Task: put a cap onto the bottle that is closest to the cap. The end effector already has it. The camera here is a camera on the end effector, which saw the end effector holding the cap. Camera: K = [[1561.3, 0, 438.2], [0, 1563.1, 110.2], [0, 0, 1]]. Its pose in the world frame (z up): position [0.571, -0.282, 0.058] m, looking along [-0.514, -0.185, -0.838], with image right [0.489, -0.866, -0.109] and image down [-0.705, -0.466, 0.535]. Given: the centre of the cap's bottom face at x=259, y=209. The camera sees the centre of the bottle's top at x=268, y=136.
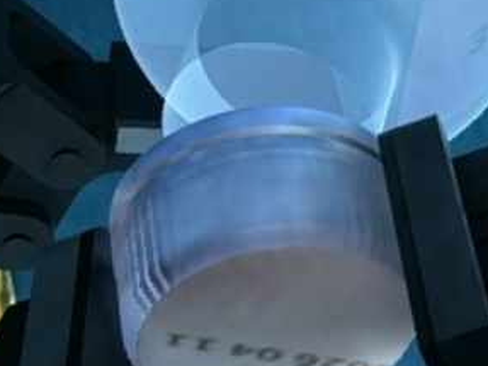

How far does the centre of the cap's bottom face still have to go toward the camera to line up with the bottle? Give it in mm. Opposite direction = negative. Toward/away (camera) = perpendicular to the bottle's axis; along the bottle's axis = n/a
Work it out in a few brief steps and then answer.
Leading end at x=259, y=209, bottle at x=268, y=136
Gap along the axis ≈ 8.7 mm
Pushed straight on, it lands at x=274, y=165
Its miss has a component of 25.8 px away from the camera
Scale that way ≈ 6.99 px/mm
Offset = 25.8 / 6.99 = 3.7 mm
Answer: 3.7

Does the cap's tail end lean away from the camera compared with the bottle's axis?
Yes

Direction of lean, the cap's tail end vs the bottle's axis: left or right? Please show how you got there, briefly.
Leading end at x=259, y=209
10 mm back along its center line: x=270, y=279
If it were straight, that would be at x=240, y=264
The difference has a component of 33.8 px right
At about 9.37 px/mm, that's 33.8 / 9.37 = 3.6 mm
Its tail end leans asin(3.6 / 10) = 21° that way, so its leading end points left
Answer: Right

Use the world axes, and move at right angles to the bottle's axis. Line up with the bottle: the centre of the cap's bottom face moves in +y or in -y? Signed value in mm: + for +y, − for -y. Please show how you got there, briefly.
Move right ≈ -1.8 mm, along [0.18, -0.98, 0.00]
Move away from the camera ≈ -3.7 mm, along [-0.98, -0.18, 0.00]
y: -1.8 × -0.98 + -3.7 × -0.18 = 2.4 mm
Answer: 2.4

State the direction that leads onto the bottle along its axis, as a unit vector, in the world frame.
[0.00, 0.00, -1.00]

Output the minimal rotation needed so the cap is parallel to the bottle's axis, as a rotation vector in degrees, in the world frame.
[-22, 3, 0]

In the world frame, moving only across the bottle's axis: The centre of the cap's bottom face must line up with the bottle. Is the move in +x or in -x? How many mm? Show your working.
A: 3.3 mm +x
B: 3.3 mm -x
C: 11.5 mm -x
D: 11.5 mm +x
Move right ≈ -1.8 mm, along [0.18, -0.98, 0.00]
Move away from the camera ≈ -3.7 mm, along [-0.98, -0.18, 0.00]
x: -1.8 × 0.18 + -3.7 × -0.98 = 3.3 mm
Answer: A
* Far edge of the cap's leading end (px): x=219, y=301
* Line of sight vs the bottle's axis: 36 degrees
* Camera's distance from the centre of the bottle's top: 18.1 cm
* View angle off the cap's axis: 49 degrees
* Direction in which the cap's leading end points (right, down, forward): [-0.20, -0.71, 0.68]
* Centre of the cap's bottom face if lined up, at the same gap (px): x=253, y=179
